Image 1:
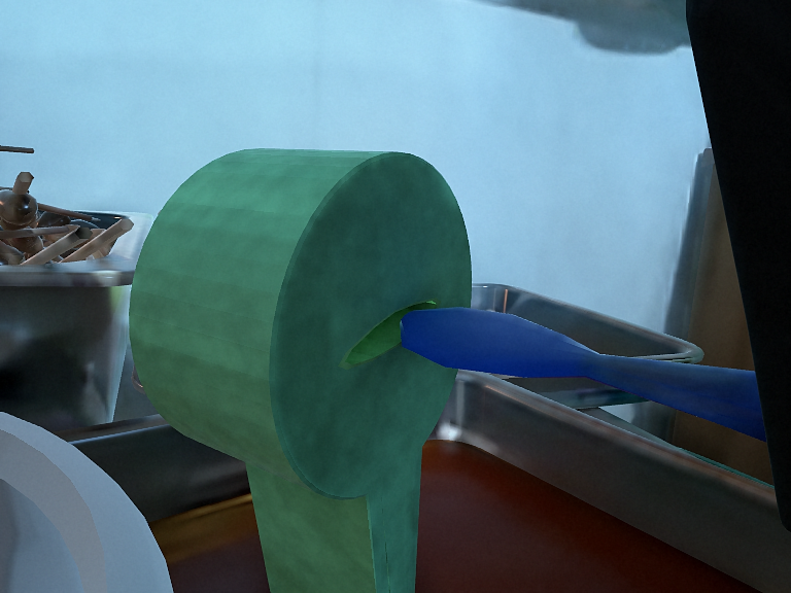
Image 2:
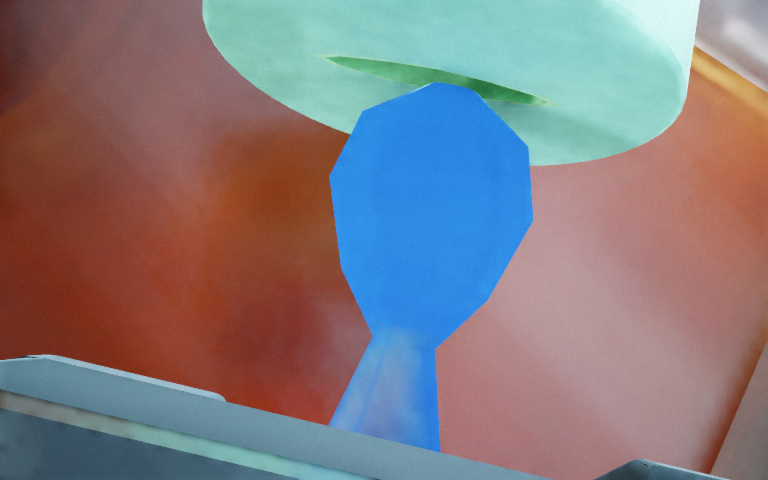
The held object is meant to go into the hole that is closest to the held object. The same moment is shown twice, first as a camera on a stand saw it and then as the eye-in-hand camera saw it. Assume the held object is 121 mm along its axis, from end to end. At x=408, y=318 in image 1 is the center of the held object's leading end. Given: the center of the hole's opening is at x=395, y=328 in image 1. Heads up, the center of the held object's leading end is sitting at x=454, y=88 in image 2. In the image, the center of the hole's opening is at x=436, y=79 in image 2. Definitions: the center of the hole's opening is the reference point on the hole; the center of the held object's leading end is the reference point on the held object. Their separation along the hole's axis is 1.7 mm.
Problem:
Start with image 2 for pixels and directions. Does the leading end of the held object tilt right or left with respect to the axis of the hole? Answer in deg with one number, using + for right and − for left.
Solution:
0
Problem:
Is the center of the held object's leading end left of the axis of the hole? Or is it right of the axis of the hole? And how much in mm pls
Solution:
right, 3.2 mm
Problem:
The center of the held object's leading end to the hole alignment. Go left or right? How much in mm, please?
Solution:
left, 3.2 mm
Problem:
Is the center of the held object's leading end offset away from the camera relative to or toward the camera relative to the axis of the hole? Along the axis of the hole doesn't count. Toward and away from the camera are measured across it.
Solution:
toward
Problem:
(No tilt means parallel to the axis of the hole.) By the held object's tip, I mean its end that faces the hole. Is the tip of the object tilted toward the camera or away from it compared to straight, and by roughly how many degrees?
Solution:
Toward the camera, 2°
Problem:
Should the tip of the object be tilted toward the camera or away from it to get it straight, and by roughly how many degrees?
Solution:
Away from the camera, 2°
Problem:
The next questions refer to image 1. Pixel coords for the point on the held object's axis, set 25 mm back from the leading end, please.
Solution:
x=507, y=343
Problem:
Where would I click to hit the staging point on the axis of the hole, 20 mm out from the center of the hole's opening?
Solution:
x=473, y=345
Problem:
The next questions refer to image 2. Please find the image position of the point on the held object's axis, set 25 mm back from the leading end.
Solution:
x=423, y=232
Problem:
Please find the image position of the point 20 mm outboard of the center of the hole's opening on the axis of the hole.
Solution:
x=412, y=190
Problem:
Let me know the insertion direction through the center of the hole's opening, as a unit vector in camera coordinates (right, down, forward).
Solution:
[0.21, -0.95, 0.22]
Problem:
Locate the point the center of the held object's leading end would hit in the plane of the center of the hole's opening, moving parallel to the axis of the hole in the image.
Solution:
x=456, y=79
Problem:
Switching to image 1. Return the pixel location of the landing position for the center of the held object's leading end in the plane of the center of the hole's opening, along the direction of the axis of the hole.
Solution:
x=402, y=317
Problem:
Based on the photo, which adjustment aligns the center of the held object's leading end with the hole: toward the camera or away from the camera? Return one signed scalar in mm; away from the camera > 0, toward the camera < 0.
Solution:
-2.1
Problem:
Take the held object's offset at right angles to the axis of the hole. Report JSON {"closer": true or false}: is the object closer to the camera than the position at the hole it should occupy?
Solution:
{"closer": false}
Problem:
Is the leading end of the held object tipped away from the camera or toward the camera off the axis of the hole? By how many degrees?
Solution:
toward, 1 degree
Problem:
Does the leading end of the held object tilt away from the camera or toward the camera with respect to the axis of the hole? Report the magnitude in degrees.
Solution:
toward, 1 degree
